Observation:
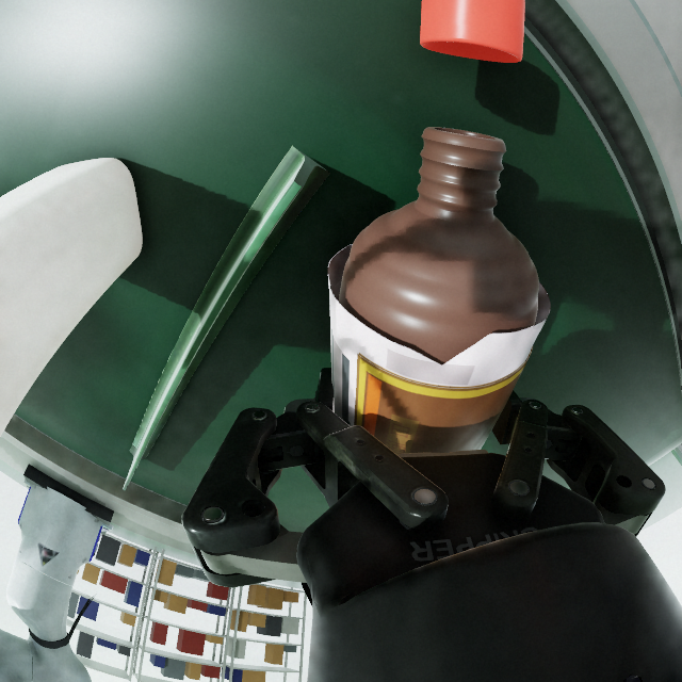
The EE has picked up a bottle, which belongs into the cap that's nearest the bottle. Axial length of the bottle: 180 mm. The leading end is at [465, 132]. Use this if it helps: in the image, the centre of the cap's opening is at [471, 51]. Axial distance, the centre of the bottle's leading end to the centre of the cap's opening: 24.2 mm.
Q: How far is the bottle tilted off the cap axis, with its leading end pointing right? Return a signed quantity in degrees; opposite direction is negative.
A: 0

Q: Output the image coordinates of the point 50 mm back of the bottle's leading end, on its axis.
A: [442, 282]

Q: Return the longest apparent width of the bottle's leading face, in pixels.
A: 84 px

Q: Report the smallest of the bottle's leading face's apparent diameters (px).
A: 5 px

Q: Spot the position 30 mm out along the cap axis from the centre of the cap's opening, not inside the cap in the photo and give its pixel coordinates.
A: [461, 151]

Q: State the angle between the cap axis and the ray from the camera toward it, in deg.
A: 80°

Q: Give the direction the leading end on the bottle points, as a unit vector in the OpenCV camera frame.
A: [0.00, -0.76, -0.65]

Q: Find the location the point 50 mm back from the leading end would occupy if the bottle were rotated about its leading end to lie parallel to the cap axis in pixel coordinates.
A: [441, 282]

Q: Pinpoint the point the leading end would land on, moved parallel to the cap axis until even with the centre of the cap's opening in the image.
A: [472, 51]
